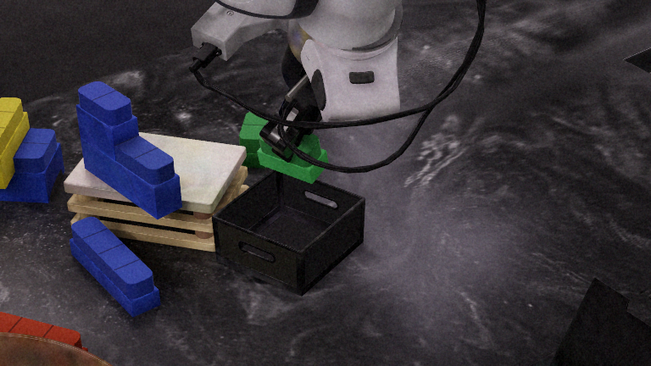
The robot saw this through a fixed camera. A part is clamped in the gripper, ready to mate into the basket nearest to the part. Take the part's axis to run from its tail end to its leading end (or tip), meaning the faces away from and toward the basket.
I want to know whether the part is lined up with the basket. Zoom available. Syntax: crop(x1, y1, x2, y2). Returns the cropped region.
crop(110, 50, 380, 320)
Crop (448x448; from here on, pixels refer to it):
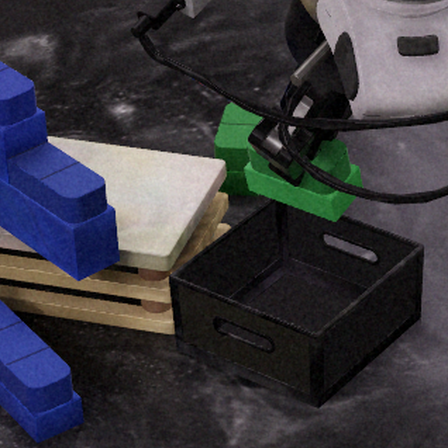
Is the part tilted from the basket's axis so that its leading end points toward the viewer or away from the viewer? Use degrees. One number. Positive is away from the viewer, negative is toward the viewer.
12
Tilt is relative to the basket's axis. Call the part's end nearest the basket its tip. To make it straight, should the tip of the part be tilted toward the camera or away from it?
The tip should be tilted 12° toward the camera.
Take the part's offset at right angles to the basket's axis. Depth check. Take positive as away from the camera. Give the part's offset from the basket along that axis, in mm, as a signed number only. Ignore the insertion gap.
+20.5
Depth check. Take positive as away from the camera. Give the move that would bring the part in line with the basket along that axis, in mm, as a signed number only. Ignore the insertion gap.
-20.5
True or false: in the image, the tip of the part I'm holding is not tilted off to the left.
True
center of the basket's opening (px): (297, 260)
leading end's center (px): (306, 189)
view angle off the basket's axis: 55°
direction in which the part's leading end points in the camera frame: [0.14, 0.69, 0.71]
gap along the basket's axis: 36.9 mm
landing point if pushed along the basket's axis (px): (307, 240)
